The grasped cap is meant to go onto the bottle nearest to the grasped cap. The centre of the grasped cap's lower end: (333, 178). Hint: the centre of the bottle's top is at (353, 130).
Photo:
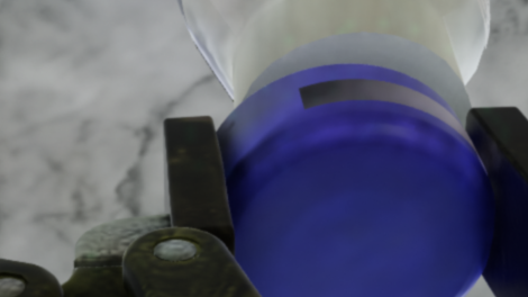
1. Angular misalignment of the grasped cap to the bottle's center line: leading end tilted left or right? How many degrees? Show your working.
Leading end at (333, 178)
10 mm back along its center line: (345, 216)
If it were straight, that would be at (340, 223)
The difference has a component of 6.2 px right
At about 7.15 px/mm, that's 6.2 / 7.15 = 0.9 mm
Its tail end leans asin(0.9 / 10) = 5° that way, so its leading end points left
So: left, 5 deg

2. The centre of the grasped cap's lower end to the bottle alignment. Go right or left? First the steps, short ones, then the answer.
Leading end at (333, 178), bottle at (353, 130)
Gap along the axis ≈ 10.3 mm
Pushed straight on, it lands at (327, 135)
Its miss has a component of 26.1 px left
Scale that way ≈ 6.5 px/mm
Offset = 26.1 / 6.5 = 4.0 mm
So: right

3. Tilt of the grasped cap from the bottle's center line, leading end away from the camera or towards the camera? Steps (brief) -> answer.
Leading end at (333, 178)
10 mm back along its center line: (345, 216)
If it were straight, that would be at (340, 223)
The difference has a component of 5.0 px towards the camera
At about 5.33 px/mm, that's 5.0 / 5.33 = 0.9 mm
Its tail end leans asin(0.9 / 10) = 5° that way, so its leading end points away from the camera
So: away

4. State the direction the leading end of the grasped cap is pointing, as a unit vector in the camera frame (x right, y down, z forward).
[-0.03, -0.47, 0.88]

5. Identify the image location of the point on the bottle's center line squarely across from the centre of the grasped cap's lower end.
(360, 172)
